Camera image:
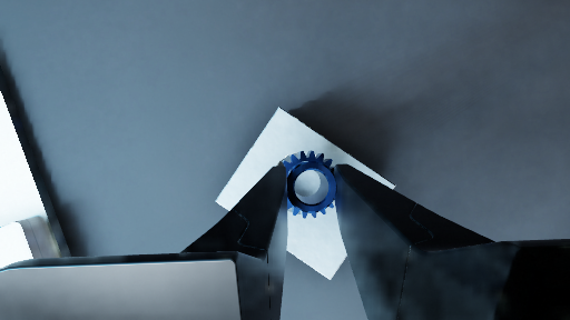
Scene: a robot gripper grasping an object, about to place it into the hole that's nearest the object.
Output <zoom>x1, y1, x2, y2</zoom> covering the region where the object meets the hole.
<zoom>230, 110, 370, 250</zoom>
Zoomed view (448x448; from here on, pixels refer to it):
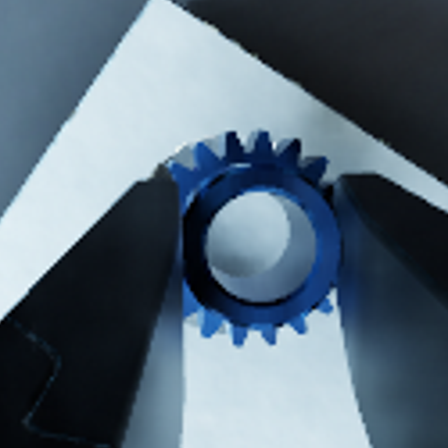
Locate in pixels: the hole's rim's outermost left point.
[128, 233]
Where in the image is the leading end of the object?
[242, 231]
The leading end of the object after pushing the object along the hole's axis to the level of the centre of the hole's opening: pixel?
[239, 222]
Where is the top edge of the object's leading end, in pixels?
[242, 130]
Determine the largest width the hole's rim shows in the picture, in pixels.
202 px
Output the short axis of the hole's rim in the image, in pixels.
198 px
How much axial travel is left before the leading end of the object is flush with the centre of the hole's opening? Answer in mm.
Unclear from nearly end-on: roughly 6 to 21 mm. A side view would help.
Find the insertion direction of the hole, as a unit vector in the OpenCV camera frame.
[0.03, -0.01, 1.00]
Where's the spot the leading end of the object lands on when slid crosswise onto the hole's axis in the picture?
[232, 243]
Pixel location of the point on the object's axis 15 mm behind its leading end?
[255, 243]
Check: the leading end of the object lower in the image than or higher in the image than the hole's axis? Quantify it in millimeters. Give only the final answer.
higher, 1.4 mm
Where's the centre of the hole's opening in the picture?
[230, 234]
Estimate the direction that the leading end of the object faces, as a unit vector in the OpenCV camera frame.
[-0.02, -0.02, 1.00]
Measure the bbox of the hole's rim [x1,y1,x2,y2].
[130, 134, 330, 333]
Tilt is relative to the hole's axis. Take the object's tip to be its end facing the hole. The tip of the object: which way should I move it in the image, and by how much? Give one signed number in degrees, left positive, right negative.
-3°
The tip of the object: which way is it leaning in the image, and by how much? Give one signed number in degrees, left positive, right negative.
3°
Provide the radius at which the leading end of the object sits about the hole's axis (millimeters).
1.8 mm
